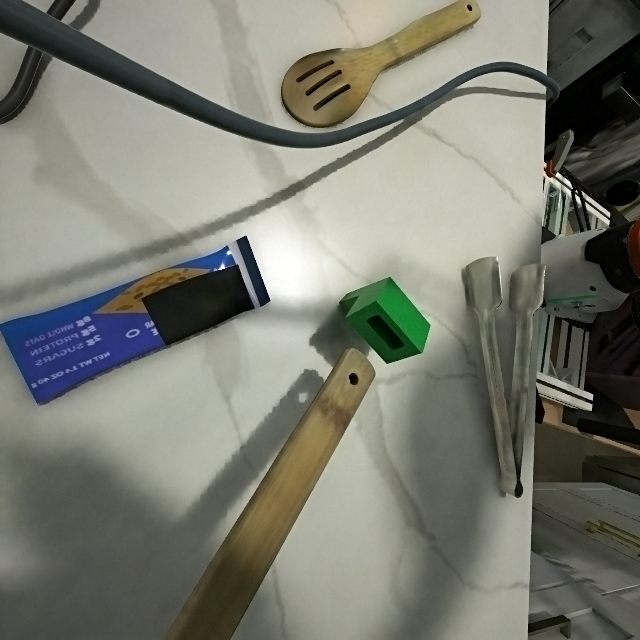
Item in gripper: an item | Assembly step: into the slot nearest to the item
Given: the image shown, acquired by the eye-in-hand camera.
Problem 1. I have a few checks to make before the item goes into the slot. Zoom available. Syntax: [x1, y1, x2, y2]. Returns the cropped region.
[240, 290, 470, 520]
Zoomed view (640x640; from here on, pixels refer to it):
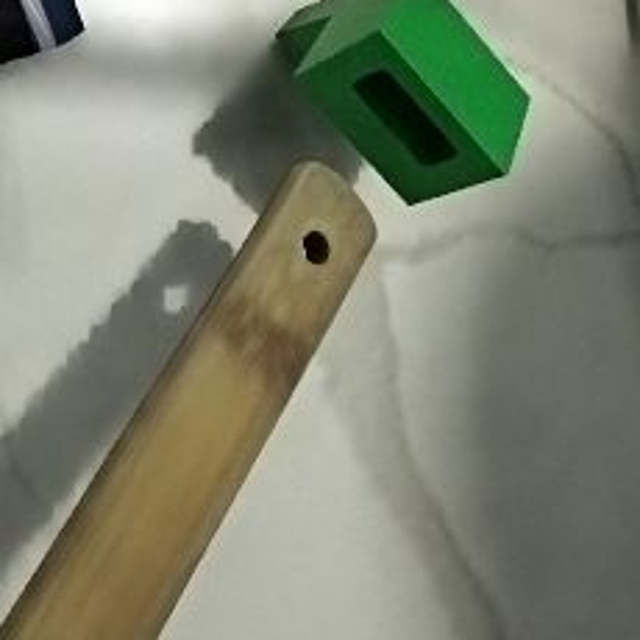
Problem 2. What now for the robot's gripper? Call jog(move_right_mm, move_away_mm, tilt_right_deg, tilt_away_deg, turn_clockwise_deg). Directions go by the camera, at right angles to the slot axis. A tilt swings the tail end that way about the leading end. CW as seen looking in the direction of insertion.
jog(6.4, -18.5, 4, -5, 2)
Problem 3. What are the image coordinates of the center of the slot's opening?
(404, 119)
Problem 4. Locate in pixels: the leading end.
(340, 187)
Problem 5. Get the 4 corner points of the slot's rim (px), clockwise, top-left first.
(348, 84), (383, 66), (461, 155), (424, 168)
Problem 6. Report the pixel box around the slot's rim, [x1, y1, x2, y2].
[348, 66, 461, 168]
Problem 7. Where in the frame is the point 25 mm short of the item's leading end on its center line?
(291, 269)
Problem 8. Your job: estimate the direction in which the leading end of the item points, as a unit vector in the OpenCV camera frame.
[0.51, -0.63, 0.58]
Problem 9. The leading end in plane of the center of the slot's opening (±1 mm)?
No
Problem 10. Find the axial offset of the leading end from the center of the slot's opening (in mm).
10.8 mm
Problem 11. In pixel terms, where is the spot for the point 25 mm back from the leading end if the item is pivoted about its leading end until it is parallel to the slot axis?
(300, 268)
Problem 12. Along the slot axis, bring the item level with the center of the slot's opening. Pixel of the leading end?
(355, 156)
